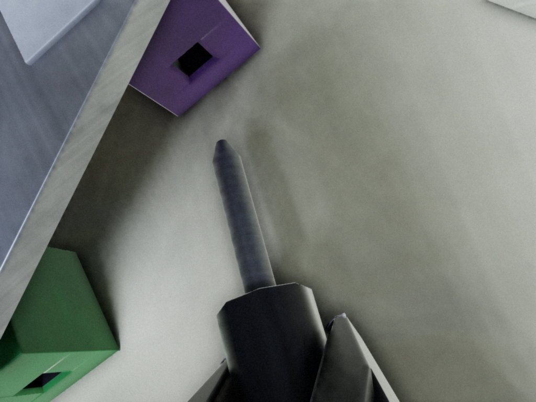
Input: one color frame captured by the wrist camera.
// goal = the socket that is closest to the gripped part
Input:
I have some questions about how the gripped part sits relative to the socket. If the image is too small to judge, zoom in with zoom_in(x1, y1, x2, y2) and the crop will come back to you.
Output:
zoom_in(110, 0, 440, 330)
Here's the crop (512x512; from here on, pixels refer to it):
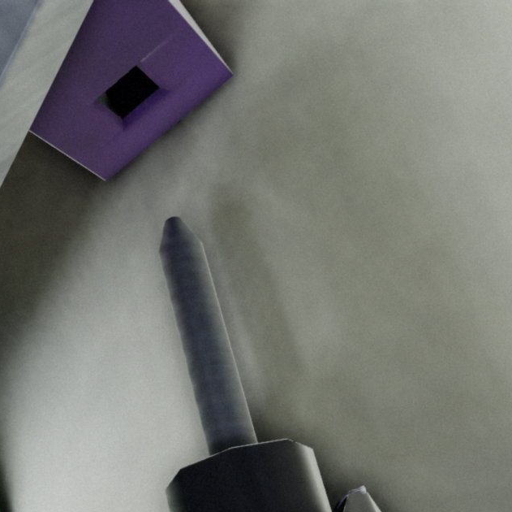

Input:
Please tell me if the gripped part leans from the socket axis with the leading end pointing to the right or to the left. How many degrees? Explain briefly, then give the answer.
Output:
Leading end at (172, 219)
30 mm back along its center line: (240, 473)
If it were straight, that would be at (310, 442)
The difference has a component of 75.8 px to the left
At about 10.1 px/mm, that's 75.8 / 10.1 = 7.5 mm
Its back end leans asin(7.5 / 30) = 14° that way, so its leading end points to the right
Answer: right, 14°

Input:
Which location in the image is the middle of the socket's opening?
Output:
(130, 96)

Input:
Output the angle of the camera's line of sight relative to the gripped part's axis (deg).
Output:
59°

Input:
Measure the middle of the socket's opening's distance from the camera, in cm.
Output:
11.1 cm

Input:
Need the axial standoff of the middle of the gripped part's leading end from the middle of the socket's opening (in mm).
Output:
17.9 mm

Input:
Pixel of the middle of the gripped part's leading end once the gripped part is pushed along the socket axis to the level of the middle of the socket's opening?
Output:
(104, 109)
